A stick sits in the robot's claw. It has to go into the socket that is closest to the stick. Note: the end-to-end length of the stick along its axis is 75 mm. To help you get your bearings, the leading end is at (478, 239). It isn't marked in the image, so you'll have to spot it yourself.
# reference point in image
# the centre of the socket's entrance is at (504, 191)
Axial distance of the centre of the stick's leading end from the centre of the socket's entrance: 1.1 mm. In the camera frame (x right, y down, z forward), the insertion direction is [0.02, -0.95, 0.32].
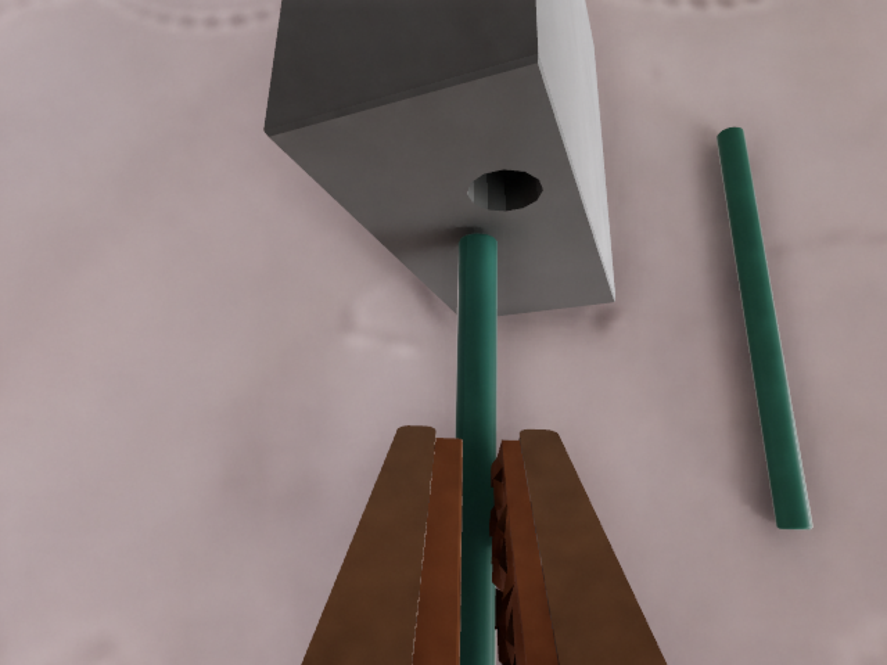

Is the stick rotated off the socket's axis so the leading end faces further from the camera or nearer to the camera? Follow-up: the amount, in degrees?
6° nearer
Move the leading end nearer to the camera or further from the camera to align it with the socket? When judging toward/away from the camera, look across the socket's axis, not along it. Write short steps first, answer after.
Leading end at (478, 239), socket at (504, 191)
Gap along the axis ≈ 1.1 mm
Pushed straight in, it lands at (478, 232)
Its miss has a component of 39.6 px further from the camera
Scale that way ≈ 4.21 px/mm
Offset = 39.6 / 4.21 = 9.4 mm
Answer: Nearer
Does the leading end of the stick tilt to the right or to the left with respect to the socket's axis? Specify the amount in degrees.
1° right
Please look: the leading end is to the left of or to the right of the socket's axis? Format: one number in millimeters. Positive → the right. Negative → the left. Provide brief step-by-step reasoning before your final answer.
Leading end at (478, 239), socket at (504, 191)
Gap along the axis ≈ 1.1 mm
Pushed straight in, it lands at (478, 232)
Its miss has a component of 27.2 px to the left
Scale that way ≈ 8.19 px/mm
Offset = 27.2 / 8.19 = 3.3 mm
Answer: -3.3
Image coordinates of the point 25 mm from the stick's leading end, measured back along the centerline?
(475, 434)
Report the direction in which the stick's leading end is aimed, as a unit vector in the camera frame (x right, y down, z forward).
[0.02, -0.98, 0.22]
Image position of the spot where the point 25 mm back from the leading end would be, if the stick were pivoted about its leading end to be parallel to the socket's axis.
(478, 432)
